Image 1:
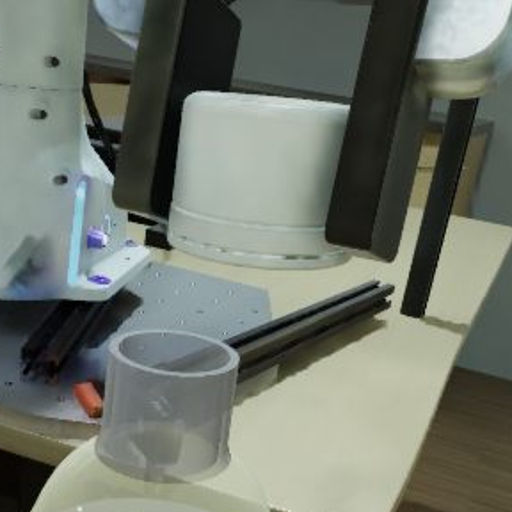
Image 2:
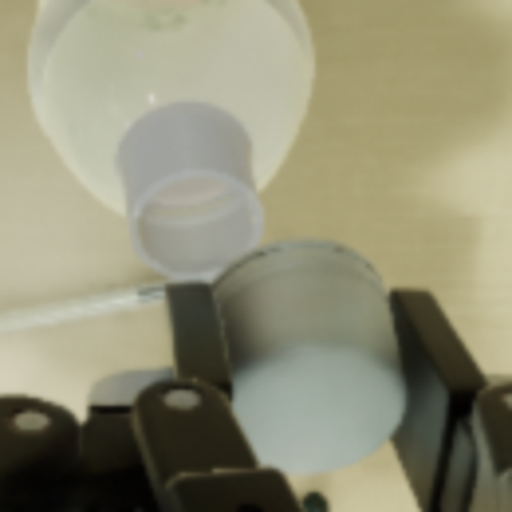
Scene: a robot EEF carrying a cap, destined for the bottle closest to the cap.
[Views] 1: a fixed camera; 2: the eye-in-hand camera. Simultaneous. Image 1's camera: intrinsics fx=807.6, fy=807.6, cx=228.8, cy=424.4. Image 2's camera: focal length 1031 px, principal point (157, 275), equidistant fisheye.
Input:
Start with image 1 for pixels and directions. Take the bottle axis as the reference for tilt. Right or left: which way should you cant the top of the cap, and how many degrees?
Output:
Right, 3 degrees

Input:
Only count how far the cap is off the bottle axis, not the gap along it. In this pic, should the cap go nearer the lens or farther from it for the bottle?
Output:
Farther

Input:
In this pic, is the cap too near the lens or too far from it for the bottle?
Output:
Too near

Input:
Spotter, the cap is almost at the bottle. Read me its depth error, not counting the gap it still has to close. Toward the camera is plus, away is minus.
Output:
+6.4 mm

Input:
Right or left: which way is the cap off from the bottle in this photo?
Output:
It's off to the right.

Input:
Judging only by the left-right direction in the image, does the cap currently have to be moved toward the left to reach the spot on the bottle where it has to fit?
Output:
Yes
